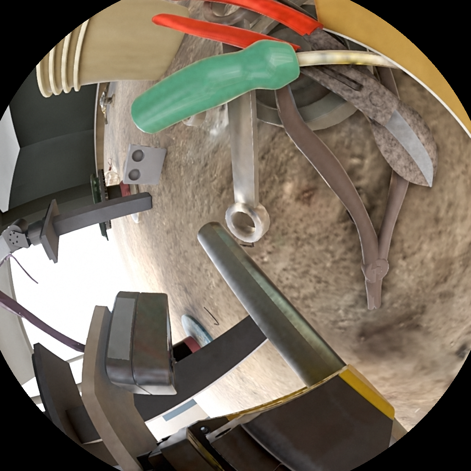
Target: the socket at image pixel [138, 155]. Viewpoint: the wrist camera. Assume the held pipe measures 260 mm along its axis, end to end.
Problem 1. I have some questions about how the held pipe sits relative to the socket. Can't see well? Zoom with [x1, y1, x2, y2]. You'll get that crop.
[50, 90, 320, 360]
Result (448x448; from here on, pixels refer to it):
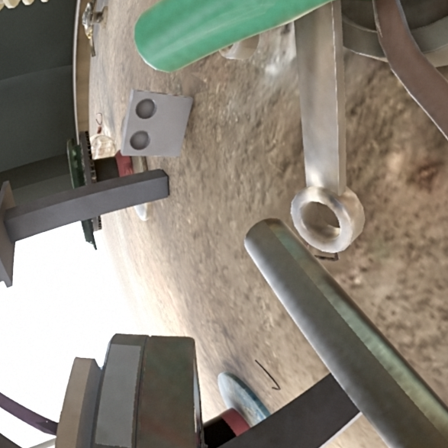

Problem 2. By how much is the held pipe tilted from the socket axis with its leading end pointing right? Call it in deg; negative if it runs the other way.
10

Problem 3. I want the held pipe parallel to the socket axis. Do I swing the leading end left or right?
Left

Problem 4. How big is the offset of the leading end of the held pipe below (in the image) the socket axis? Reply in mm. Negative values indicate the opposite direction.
15

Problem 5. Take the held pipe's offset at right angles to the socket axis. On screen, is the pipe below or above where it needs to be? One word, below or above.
below
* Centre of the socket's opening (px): x=146, y=108
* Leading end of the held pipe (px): x=266, y=236
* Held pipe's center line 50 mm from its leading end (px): x=313, y=297
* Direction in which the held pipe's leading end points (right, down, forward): [-0.52, -0.57, 0.64]

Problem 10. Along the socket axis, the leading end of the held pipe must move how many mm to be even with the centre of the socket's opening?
Unclear from this far: probably 254 to 294 mm. A closer look would settle it.
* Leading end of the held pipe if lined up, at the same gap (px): x=274, y=210
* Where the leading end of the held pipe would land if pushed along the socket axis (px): x=143, y=121
